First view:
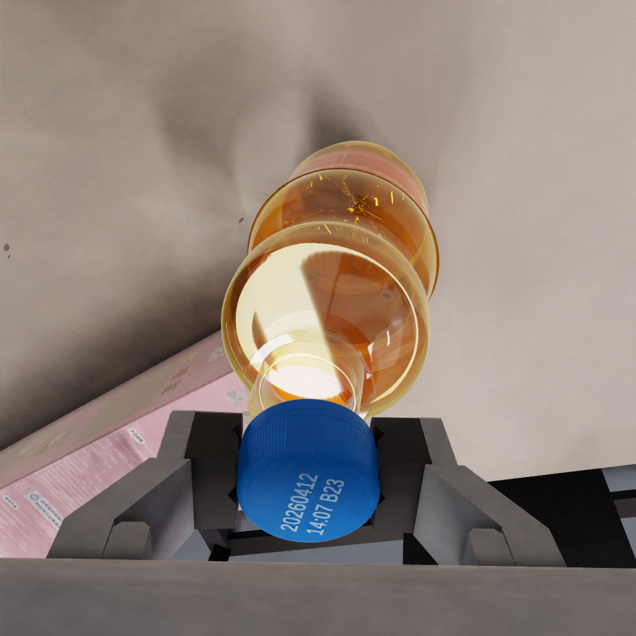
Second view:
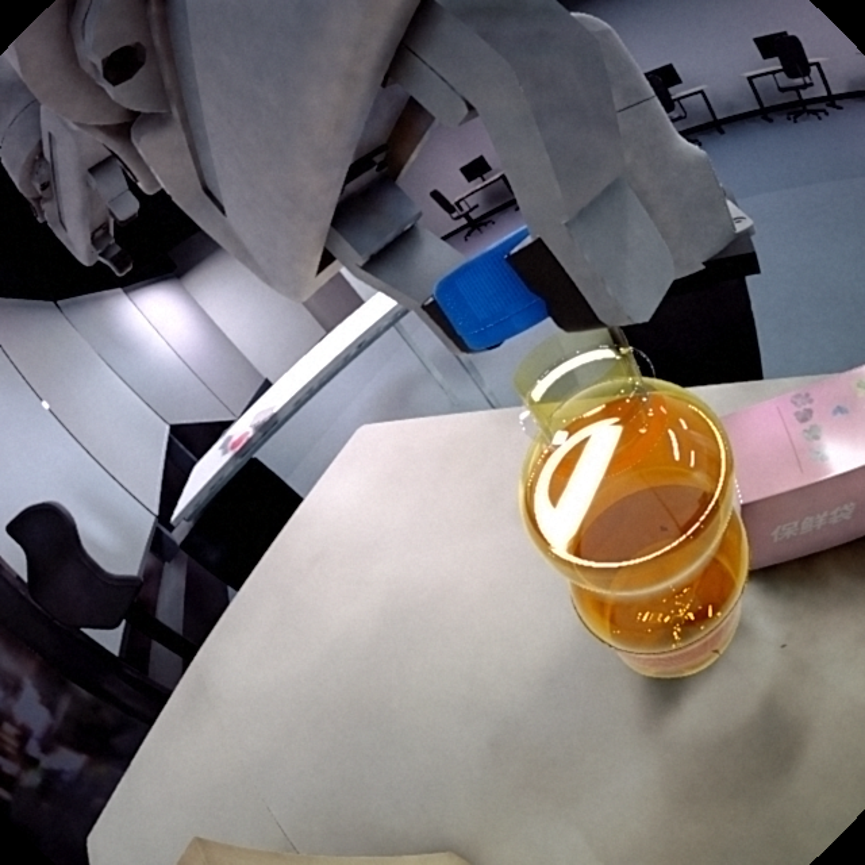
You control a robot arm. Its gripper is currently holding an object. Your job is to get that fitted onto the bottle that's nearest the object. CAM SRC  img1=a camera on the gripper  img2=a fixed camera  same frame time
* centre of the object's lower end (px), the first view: (308, 447)
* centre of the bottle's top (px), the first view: (306, 397)
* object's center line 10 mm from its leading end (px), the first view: (308, 484)
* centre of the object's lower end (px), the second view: (530, 311)
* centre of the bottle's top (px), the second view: (578, 379)
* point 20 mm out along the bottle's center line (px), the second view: (535, 299)
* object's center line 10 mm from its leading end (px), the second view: (502, 268)
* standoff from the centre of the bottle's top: 18 mm
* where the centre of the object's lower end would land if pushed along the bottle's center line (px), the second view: (568, 378)
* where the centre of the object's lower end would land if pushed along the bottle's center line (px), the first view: (319, 398)

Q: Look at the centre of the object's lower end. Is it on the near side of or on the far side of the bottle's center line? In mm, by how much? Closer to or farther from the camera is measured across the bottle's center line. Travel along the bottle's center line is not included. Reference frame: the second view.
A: 2 mm to the far side

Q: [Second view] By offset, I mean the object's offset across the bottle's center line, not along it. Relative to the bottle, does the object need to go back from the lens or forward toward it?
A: Forward toward the lens, 2 mm.

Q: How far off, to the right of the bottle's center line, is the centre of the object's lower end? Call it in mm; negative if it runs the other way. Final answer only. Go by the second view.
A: -2

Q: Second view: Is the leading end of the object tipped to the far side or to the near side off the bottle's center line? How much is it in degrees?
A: 10° to the near side

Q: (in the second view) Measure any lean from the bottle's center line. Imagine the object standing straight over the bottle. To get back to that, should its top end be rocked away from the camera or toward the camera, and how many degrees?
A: Toward the camera, 10 degrees.

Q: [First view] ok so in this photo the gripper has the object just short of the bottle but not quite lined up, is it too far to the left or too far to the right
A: too far to the right
